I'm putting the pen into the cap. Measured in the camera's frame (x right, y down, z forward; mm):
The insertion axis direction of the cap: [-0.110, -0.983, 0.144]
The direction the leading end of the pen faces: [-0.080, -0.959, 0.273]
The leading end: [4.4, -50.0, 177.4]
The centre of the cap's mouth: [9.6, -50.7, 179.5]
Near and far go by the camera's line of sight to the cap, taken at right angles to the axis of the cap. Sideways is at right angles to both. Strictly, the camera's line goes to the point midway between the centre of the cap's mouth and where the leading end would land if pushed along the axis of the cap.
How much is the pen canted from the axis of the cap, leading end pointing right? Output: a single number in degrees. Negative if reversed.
1.0
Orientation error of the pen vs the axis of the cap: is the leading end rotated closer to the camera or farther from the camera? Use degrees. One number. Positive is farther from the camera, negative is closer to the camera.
7.7
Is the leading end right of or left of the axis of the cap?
Left
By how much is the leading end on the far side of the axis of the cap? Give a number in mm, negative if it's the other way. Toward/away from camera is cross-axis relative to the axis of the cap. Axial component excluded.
-2.5
